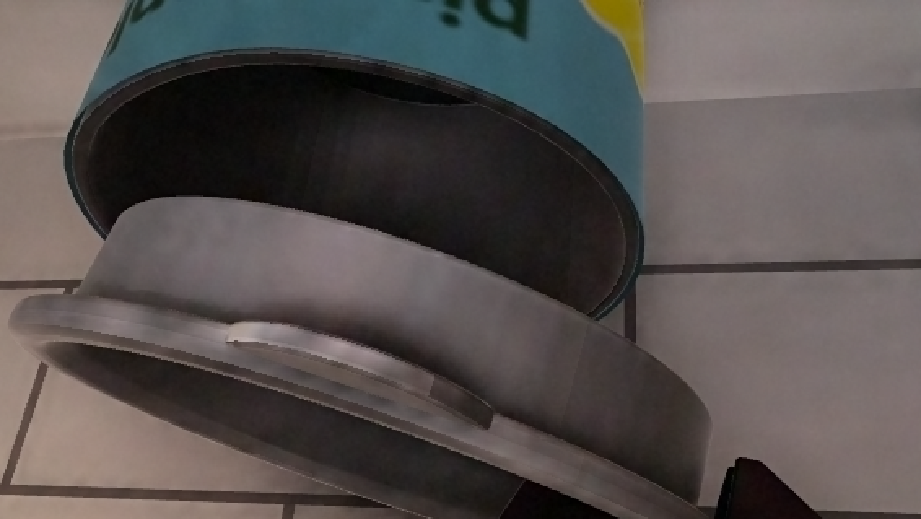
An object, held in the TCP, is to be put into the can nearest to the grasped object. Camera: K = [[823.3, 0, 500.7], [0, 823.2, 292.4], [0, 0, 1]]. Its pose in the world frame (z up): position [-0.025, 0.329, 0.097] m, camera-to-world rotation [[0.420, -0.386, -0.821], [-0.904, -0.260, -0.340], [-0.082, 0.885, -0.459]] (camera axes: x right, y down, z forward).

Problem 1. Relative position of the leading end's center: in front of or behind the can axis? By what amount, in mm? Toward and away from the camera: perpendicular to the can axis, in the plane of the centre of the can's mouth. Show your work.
Leading end at (412,354), can at (363,249)
Gap along the axis ≈ 15.5 mm
Pushed straight in, it lands at (431,222)
Its miss has a component of 38.4 px toward the viewer
Scale that way ≈ 4.51 px/mm
Offset = 38.4 / 4.51 = 8.5 mm
So: in front, 8.5 mm

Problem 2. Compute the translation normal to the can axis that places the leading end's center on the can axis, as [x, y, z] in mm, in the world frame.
[-9.9, 4.8, 0.0]

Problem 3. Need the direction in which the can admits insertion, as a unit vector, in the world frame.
[0.00, 0.00, -1.00]

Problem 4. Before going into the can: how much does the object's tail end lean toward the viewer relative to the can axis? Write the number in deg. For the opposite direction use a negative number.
-9

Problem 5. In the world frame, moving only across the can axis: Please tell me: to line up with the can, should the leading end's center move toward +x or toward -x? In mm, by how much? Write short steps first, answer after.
Move to the right ≈ -7.0 mm, along [0.24, -0.97, 0.00]
Move away from the viewer ≈ 8.5 mm, along [-0.97, -0.24, 0.00]
x: -7.0 × 0.24 + 8.5 × -0.97 = -9.9 mm
So: -x, 9.9 mm

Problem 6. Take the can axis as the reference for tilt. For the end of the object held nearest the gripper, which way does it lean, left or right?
left

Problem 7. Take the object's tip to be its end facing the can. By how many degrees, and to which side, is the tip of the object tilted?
11° to the right

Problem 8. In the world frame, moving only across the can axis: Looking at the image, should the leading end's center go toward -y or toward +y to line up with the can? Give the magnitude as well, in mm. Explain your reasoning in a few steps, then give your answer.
Move to the right ≈ -7.0 mm, along [0.24, -0.97, 0.00]
Move away from the viewer ≈ 8.5 mm, along [-0.97, -0.24, 0.00]
y: -7.0 × -0.97 + 8.5 × -0.24 = 4.8 mm
So: +y, 4.8 mm

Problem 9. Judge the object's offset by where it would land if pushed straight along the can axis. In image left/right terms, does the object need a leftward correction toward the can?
Yes

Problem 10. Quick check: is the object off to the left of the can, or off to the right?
It's off to the right.

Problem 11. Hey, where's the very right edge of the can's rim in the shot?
(614,292)

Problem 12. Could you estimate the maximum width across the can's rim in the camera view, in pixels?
547 px

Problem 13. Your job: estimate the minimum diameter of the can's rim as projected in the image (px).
272 px

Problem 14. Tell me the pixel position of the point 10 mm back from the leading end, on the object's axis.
(377,451)

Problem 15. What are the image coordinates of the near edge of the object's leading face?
(436,245)

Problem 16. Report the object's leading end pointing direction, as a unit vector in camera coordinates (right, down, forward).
[0.30, -0.89, 0.34]

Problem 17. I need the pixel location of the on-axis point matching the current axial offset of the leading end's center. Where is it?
(340,374)

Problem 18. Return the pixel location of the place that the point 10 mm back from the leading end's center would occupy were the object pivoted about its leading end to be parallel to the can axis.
(398,452)
